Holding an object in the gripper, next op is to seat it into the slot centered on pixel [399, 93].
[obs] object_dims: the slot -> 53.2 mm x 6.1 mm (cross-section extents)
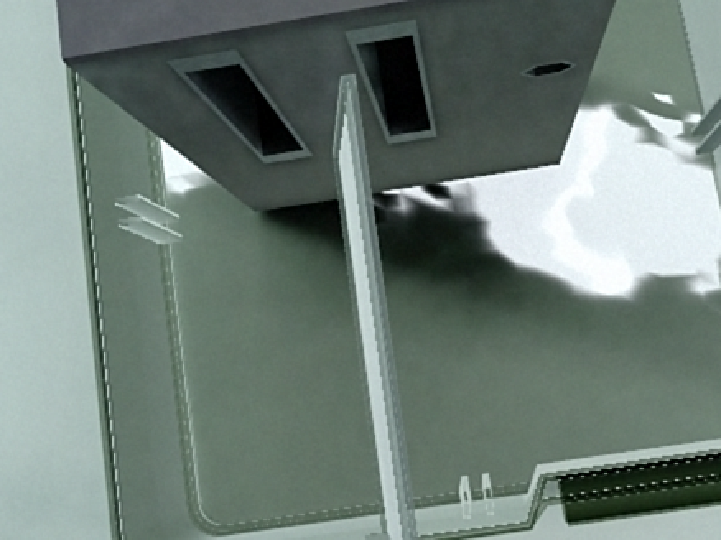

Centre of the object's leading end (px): (342, 118)
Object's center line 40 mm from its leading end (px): (385, 446)
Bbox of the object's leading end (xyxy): [332, 71, 354, 153]
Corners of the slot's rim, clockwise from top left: (356, 44), (412, 35), (430, 129), (389, 136)
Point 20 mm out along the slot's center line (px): (424, 251)
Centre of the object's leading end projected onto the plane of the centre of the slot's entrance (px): (339, 102)
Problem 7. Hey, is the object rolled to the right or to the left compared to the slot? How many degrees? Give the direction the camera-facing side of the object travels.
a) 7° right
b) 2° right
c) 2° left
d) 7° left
a
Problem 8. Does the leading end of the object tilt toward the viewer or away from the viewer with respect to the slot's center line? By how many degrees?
Toward, 1°
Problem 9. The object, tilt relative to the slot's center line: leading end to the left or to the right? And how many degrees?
Right, 1°
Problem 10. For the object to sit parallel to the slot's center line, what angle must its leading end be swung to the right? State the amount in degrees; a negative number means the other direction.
-1
